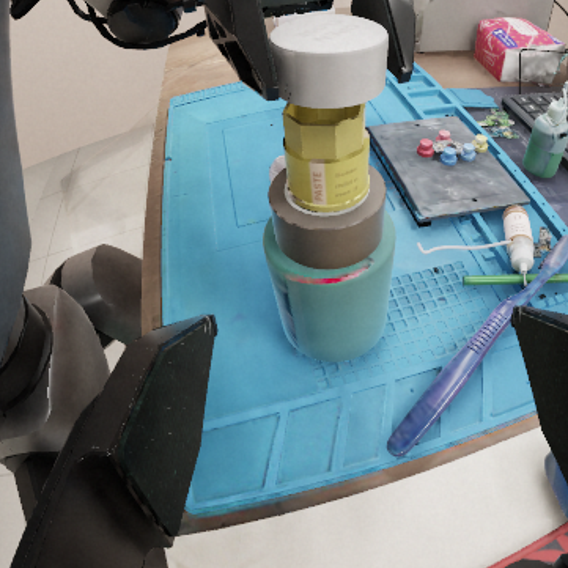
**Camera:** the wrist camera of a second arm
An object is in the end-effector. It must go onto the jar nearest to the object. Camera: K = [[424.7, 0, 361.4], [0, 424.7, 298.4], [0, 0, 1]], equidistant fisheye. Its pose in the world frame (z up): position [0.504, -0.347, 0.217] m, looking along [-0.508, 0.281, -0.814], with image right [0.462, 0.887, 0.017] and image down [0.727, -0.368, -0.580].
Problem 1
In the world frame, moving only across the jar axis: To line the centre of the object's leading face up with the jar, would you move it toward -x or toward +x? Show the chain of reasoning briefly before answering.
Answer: Move to the right ≈ -1.8 mm, along [0.39, 0.92, 0.00]
Move further from the camera ≈ 13.7 mm, along [-0.92, 0.39, 0.00]
x: -1.8 × 0.39 + 13.7 × -0.92 = -13.3 mm
Final answer: -x
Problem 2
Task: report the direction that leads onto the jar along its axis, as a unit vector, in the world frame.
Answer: [0.00, 0.00, -1.00]
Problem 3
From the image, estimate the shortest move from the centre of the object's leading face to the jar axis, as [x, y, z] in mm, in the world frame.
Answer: [-13.3, 3.7, 0.0]
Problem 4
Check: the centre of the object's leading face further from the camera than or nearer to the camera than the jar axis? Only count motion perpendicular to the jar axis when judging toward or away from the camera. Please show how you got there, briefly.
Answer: Lower end at (329, 81), jar at (324, 105)
Gap along the axis ≈ 16.2 mm
Pushed straight on, it lands at (330, 124)
Its miss has a component of 19.1 px nearer to the camera
Scale that way ≈ 1.4 px/mm
Offset = 19.1 / 1.4 = 13.6 mm
Final answer: Nearer
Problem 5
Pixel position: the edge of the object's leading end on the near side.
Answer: (330, 108)
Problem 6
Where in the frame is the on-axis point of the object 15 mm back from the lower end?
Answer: (328, 37)
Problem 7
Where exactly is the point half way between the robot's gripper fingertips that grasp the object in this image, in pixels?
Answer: (342, 84)
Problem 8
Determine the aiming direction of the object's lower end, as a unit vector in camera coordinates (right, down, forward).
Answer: [-0.03, 0.56, 0.83]
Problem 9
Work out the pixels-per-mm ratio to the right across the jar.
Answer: 2.8
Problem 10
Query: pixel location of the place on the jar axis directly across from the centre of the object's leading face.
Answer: (323, 65)
